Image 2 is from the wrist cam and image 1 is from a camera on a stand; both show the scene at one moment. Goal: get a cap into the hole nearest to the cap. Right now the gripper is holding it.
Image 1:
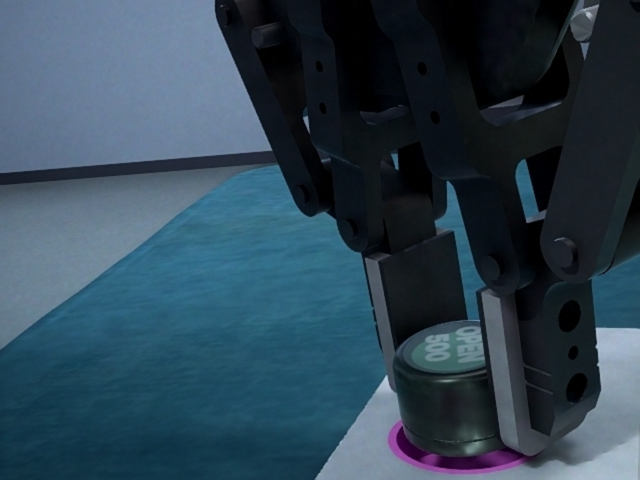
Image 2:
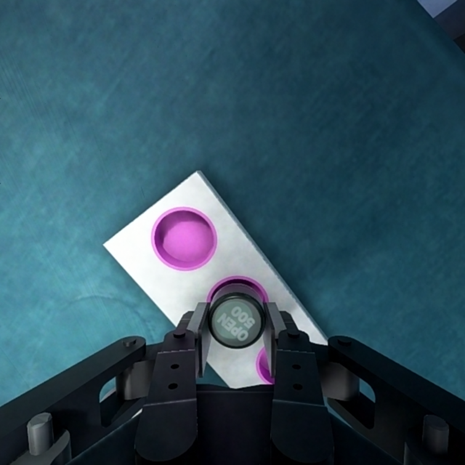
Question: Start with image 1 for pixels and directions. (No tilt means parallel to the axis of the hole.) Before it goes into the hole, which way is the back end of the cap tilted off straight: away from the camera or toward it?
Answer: The back end is tilted 6° toward the camera.
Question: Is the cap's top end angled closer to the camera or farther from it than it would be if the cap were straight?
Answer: It's angled closer to the camera.
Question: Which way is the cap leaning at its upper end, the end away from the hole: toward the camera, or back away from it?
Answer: Toward the camera
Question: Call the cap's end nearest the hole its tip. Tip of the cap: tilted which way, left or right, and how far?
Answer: 5° to the right
